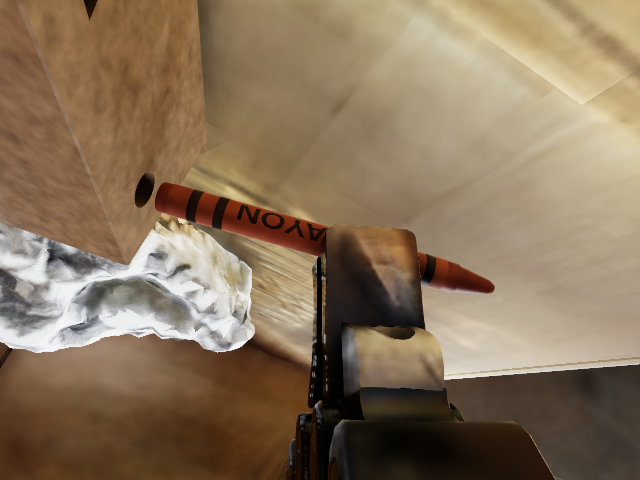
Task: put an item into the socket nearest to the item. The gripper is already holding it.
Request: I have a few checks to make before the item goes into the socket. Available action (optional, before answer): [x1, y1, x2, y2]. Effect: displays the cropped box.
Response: [100, 110, 290, 300]
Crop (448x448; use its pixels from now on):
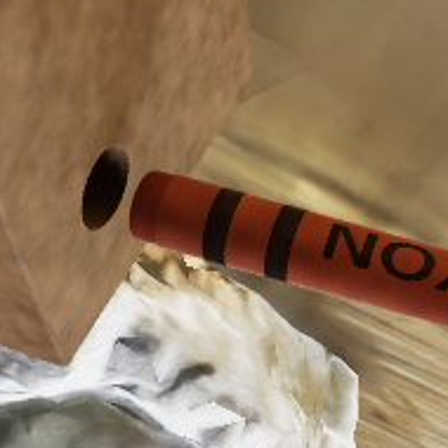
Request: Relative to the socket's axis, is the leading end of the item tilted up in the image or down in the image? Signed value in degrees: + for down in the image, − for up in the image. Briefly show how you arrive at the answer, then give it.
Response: Leading end at (142, 203)
30 mm back along its center line: (421, 280)
If it were straight, that would be at (414, 296)
The difference has a component of 16.7 px up in the image
At about 9.6 px/mm, that's 16.7 / 9.6 = 1.7 mm
Its tail end leans asin(1.7 / 30) = 3° that way, so its leading end points down in the image
Final answer: 3
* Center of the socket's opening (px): (106, 187)
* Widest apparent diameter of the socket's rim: 90 px
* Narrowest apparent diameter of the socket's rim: 39 px
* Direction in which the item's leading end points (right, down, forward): [-0.96, -0.27, -0.04]
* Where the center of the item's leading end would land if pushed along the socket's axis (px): (105, 190)
